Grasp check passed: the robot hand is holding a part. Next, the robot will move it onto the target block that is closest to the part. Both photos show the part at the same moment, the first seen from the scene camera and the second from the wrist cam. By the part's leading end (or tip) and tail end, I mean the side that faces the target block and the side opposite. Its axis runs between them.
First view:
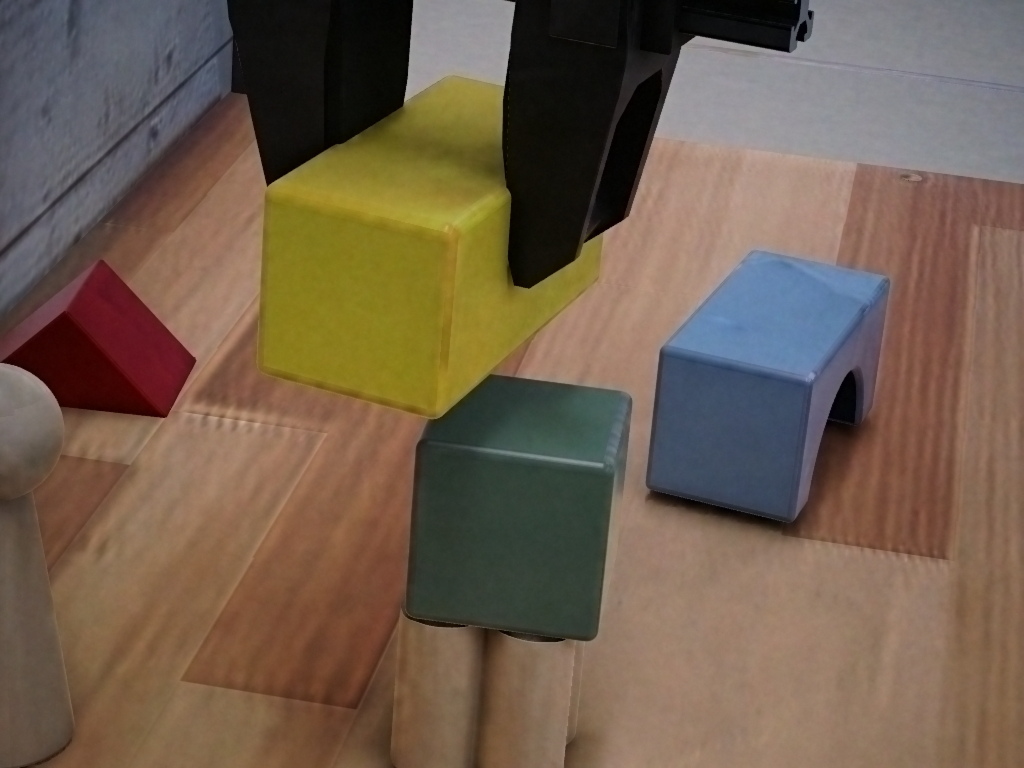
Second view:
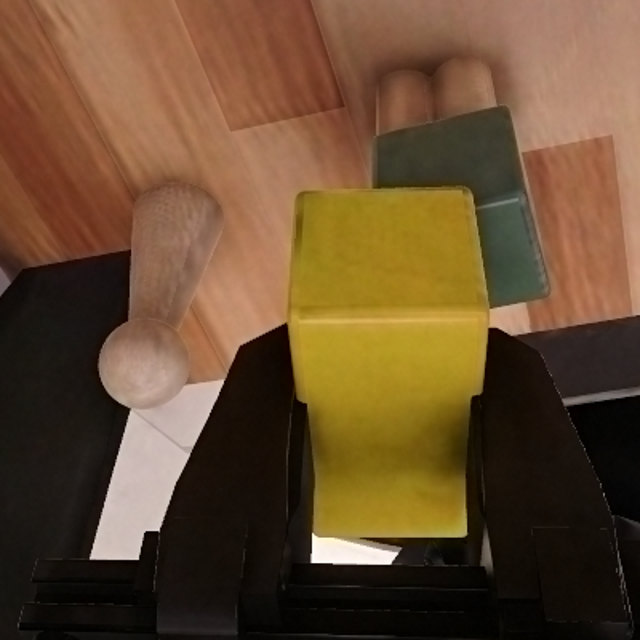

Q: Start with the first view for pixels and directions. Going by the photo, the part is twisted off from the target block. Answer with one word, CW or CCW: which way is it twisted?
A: CW
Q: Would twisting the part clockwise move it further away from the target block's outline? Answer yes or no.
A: Yes
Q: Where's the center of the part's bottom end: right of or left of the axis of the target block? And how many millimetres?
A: left, 14 mm
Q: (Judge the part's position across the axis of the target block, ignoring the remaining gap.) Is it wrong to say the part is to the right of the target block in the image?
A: Yes
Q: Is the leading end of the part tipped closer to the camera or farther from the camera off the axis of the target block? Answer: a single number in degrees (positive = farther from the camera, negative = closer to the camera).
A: 1.0
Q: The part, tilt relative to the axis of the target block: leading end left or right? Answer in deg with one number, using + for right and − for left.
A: -0.5
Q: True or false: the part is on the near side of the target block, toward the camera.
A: False
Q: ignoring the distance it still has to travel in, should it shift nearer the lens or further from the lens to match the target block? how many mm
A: nearer the lens, 5 mm
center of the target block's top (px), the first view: [527, 414]
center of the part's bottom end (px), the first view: [435, 327]
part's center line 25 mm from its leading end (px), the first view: [448, 167]
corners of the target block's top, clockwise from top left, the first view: [446, 364], [635, 389], [614, 467], [412, 440]
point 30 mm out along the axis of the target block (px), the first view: [544, 223]
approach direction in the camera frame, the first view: [-0.08, 0.91, 0.40]
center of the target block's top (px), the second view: [464, 264]
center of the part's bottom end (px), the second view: [384, 310]
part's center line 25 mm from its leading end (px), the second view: [388, 424]
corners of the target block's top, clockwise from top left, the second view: [369, 226], [528, 192], [554, 301], [408, 328]
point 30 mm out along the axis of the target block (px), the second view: [478, 391]
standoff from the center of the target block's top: 11 mm
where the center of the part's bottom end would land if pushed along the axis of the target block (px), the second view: [383, 269]
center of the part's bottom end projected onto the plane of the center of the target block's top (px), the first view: [431, 393]
